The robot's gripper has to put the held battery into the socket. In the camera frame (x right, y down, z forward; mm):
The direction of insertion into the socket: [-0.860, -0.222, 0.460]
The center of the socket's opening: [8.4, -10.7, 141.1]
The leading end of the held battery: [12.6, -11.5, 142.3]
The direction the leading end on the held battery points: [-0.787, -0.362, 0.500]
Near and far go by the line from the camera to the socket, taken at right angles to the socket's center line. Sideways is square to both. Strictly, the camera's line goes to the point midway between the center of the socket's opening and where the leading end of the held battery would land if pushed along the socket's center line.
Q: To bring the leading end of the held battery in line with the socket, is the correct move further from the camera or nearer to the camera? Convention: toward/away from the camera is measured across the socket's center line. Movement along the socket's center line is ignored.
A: Nearer
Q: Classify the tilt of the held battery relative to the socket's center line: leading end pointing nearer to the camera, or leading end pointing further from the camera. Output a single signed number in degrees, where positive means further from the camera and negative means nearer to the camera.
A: +3.9
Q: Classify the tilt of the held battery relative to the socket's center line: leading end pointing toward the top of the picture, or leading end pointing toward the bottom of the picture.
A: Up
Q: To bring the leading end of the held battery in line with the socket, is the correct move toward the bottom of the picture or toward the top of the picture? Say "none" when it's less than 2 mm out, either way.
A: none
